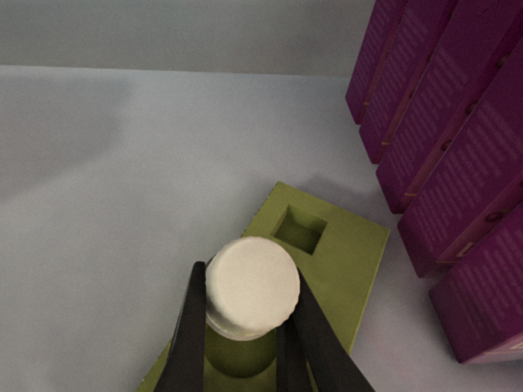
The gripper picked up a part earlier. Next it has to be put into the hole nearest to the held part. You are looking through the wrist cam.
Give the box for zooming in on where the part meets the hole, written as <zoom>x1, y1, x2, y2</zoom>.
<zoom>140, 202, 330, 392</zoom>
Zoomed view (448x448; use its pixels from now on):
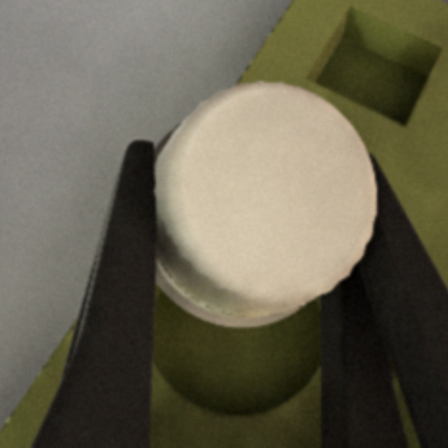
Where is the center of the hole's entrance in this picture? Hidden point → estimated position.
(239, 311)
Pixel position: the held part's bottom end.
(240, 212)
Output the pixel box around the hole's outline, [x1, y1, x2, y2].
[144, 221, 332, 415]
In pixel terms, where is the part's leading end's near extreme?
(220, 326)
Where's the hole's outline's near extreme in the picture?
(227, 415)
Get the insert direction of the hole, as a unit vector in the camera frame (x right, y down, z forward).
[-0.09, 0.64, 0.76]
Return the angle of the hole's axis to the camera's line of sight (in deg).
18°
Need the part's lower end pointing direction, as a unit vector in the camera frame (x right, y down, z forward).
[-0.30, 0.42, 0.86]
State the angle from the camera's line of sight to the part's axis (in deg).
18°
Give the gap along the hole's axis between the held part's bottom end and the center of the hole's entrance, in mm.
30.6 mm
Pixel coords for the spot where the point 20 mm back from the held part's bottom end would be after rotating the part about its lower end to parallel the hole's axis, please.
(246, 149)
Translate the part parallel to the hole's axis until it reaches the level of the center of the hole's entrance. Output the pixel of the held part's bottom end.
(232, 284)
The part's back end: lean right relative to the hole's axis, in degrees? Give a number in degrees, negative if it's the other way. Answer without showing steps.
13
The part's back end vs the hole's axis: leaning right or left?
Right
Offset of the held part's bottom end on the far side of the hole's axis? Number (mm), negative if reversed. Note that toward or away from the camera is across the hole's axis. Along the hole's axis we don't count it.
4.6
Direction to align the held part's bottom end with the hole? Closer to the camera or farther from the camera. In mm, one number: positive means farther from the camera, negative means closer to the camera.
-4.6
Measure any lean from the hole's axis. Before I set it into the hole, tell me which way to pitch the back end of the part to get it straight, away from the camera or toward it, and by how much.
Away from the camera by 12°
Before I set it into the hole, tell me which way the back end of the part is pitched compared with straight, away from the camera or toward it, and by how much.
Toward the camera by 12°
